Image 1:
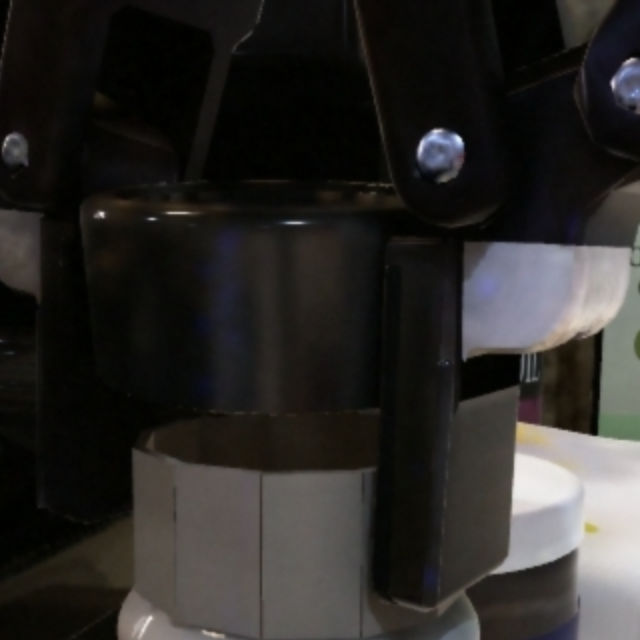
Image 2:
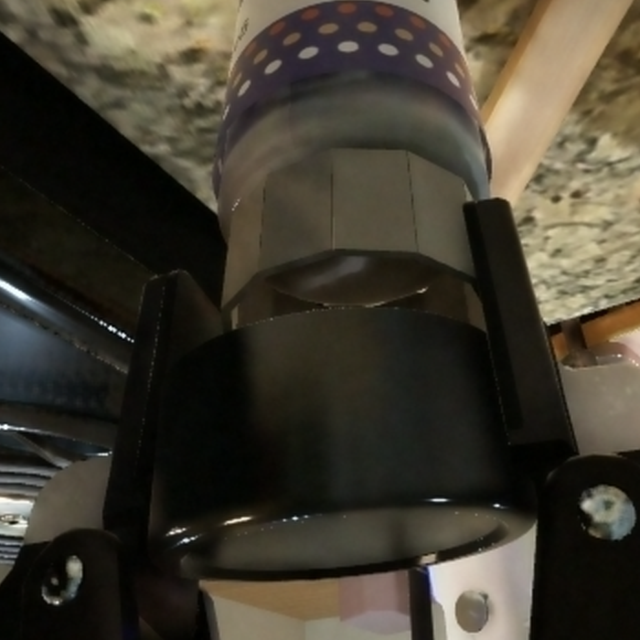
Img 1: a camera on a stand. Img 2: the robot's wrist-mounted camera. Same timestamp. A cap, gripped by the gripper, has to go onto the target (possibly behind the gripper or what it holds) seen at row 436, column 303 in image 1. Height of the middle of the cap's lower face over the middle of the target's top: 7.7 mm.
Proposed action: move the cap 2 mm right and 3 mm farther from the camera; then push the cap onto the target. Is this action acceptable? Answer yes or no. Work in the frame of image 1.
No. That move goes the wrong way. Tilt the cap's rear end 3 deg right and 6 deg farther from the camera, pivoting on its leading end. Shift the cap 2 mm right and 3 mm closer to the camera. Then push it straight on.
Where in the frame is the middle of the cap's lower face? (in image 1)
x=290, y=369
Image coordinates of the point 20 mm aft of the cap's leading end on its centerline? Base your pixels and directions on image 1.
x=283, y=201
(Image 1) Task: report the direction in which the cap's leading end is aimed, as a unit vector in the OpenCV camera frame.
[0.02, 0.97, 0.22]
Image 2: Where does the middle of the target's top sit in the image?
x=359, y=334
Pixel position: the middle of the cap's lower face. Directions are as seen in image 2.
x=337, y=382
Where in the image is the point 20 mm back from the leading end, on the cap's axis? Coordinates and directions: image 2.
x=347, y=543
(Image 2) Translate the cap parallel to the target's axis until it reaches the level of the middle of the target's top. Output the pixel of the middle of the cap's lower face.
x=336, y=332
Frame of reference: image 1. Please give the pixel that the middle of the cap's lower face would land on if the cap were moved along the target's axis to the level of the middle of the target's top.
x=290, y=432
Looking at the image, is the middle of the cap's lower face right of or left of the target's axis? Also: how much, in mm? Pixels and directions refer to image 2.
Left, 3 mm
